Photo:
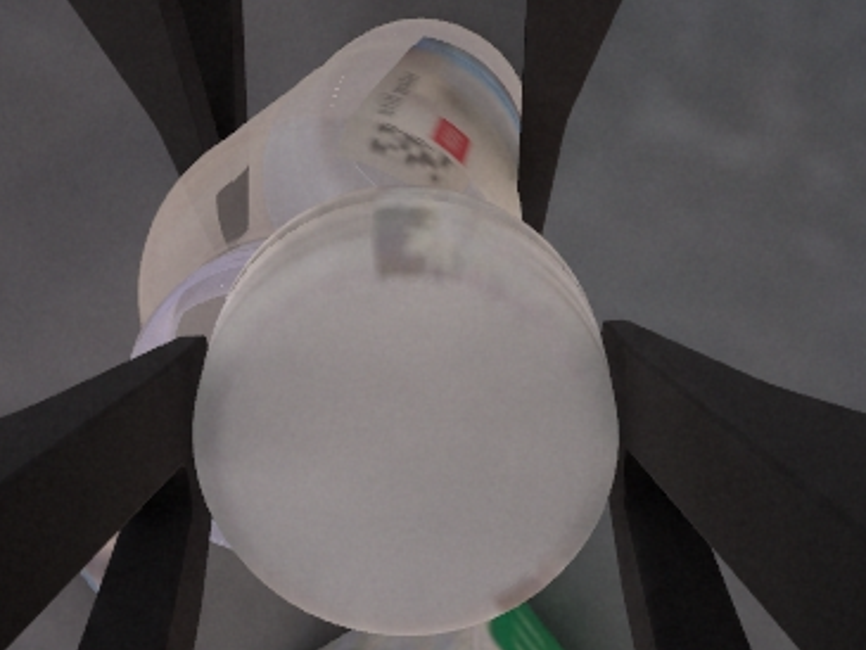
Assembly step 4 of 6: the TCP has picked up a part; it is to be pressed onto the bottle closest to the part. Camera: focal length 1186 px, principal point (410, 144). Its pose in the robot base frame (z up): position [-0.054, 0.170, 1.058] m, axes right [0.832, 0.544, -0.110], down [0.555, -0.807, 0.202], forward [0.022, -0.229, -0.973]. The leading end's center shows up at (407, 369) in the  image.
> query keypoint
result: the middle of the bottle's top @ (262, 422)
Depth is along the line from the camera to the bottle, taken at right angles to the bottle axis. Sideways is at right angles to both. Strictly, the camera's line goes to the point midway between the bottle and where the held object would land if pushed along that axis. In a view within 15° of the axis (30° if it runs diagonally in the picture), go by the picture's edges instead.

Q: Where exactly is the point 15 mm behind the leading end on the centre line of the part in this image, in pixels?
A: (405, 428)

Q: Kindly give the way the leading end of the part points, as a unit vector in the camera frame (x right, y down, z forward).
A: [0.01, -0.20, 0.98]

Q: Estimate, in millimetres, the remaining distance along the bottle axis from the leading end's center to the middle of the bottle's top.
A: 6.2 mm

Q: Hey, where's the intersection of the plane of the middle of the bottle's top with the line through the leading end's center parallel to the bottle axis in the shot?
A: (413, 348)

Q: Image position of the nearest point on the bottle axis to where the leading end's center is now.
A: (250, 447)

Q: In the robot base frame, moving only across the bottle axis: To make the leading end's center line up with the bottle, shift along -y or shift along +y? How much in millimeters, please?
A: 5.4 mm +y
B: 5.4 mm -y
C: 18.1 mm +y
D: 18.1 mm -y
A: D

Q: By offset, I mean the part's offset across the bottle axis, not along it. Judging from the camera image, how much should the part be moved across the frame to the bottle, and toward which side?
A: 12.6 mm toward the left

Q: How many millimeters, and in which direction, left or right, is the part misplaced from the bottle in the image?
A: 12.6 mm, right

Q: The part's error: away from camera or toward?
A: Toward the camera.

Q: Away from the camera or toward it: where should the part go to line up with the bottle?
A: Away from it

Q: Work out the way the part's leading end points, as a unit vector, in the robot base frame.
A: [-0.08, -0.06, -0.99]

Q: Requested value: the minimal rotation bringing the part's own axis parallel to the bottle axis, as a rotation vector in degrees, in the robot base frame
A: [4, -5, 0]

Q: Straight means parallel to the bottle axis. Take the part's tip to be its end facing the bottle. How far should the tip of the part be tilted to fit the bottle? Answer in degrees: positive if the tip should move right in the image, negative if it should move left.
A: +5°

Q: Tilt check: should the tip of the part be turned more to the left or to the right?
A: right

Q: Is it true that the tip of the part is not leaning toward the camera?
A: Yes

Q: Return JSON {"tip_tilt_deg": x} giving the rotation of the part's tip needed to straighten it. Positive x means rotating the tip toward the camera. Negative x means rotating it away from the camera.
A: {"tip_tilt_deg": 3}
